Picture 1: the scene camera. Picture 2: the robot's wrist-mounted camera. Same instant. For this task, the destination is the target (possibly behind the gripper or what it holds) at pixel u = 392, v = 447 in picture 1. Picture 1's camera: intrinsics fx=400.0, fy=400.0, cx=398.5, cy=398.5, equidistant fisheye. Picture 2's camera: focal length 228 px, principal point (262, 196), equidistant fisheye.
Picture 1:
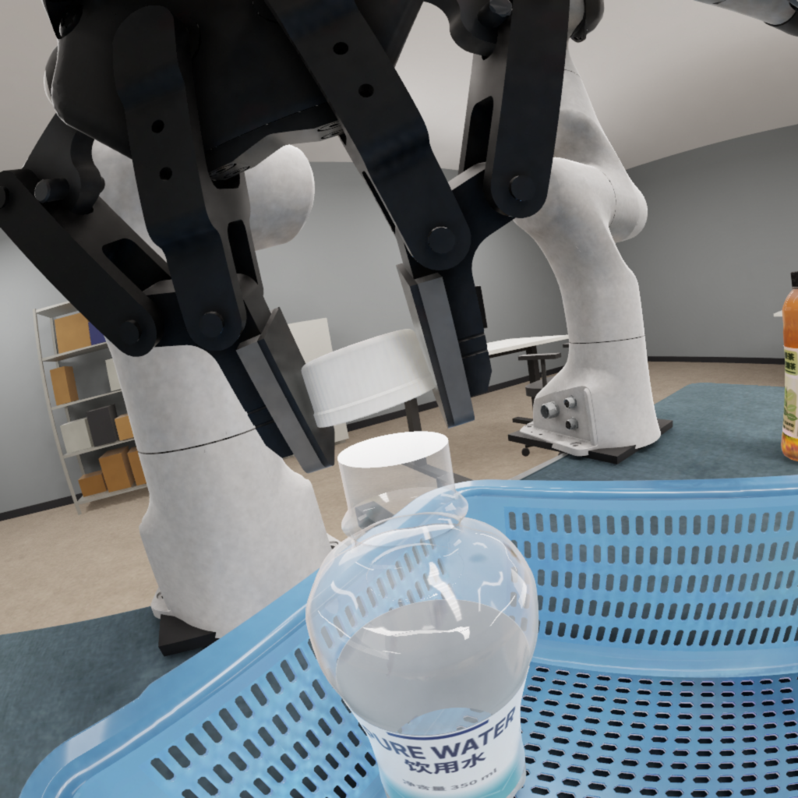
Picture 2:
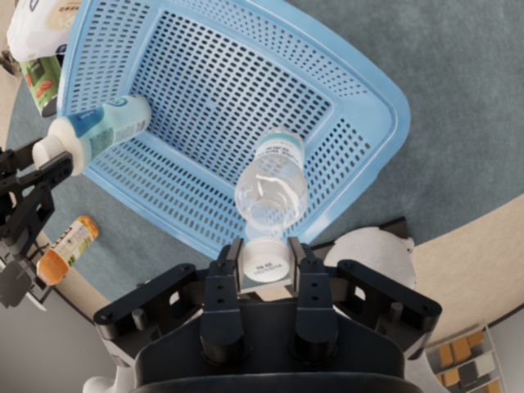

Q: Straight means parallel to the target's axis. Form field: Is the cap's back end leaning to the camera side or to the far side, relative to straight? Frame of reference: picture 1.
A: The back end leans 4.0° to the far side.
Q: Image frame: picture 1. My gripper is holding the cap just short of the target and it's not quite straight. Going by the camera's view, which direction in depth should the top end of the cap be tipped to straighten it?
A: Toward the camera
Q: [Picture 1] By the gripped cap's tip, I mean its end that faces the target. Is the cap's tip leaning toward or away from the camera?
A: It's leaning toward the camera.
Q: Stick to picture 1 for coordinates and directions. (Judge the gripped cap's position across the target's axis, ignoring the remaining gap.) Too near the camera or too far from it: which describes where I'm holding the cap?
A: Too far from it.
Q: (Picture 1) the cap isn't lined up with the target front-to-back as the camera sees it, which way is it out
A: back, away from the camera
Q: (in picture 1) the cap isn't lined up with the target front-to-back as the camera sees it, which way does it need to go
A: forward, toward the camera
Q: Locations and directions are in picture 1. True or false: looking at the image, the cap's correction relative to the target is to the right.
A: True
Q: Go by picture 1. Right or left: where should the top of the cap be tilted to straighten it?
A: right
